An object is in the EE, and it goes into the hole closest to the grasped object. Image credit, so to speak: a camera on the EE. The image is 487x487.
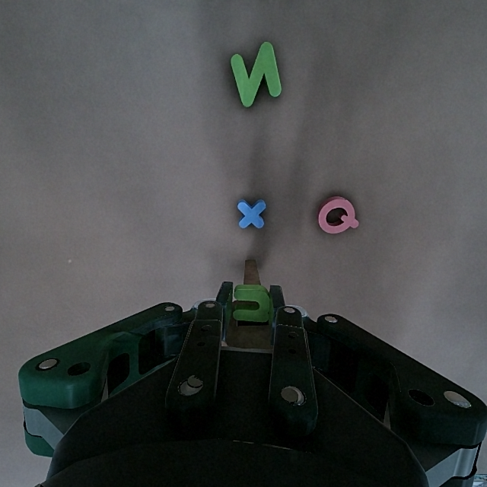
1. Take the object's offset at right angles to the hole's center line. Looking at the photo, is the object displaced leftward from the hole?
Yes
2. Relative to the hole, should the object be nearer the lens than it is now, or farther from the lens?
Farther
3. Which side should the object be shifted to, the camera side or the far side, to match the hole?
The far side, 3.2 mm.
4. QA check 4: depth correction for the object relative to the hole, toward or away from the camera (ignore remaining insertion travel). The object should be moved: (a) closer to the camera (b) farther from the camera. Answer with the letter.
b
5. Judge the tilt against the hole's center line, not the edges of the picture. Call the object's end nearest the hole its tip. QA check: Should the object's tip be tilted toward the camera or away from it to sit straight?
The tip should be tilted 14° away from the camera.
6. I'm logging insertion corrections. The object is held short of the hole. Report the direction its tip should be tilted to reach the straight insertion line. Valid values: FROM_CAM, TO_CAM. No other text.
FROM_CAM
